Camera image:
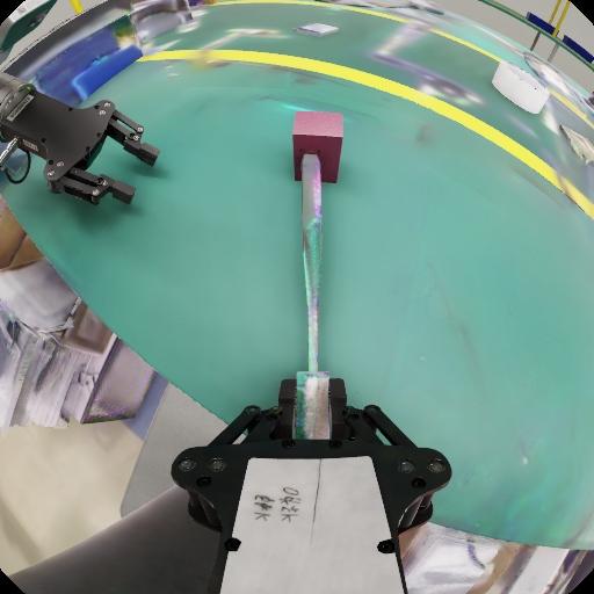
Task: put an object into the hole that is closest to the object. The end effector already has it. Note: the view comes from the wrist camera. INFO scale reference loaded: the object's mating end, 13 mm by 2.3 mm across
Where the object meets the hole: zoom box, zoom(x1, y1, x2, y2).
zoom(260, 120, 380, 240)
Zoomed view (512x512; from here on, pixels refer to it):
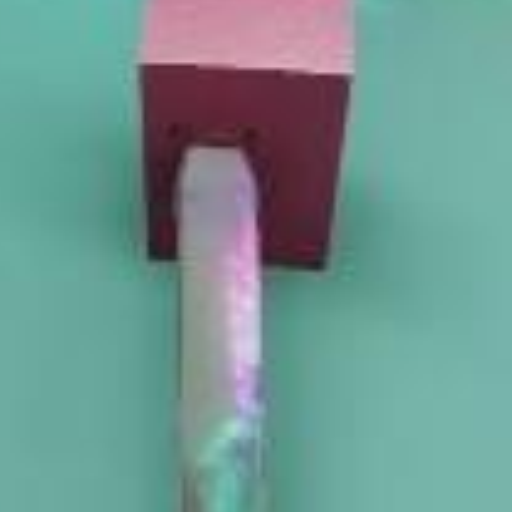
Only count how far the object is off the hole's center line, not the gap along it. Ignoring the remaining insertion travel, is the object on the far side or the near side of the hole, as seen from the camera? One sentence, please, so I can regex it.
It is on the far side.
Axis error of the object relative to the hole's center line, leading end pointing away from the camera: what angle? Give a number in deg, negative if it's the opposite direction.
-4
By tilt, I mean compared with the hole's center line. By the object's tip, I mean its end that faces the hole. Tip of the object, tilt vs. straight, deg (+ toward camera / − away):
4°
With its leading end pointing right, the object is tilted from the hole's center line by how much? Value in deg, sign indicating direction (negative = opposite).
-5
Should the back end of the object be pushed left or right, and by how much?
Left, 5°
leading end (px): (215, 151)
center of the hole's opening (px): (211, 134)
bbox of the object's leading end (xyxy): [183, 145, 246, 156]
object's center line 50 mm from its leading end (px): (221, 402)
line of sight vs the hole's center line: 42°
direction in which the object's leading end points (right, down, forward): [0.01, -0.97, 0.24]
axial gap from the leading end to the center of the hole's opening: 2.0 mm
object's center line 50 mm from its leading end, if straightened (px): (195, 386)
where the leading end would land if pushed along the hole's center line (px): (215, 143)
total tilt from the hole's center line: 6°
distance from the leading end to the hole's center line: 2.2 mm
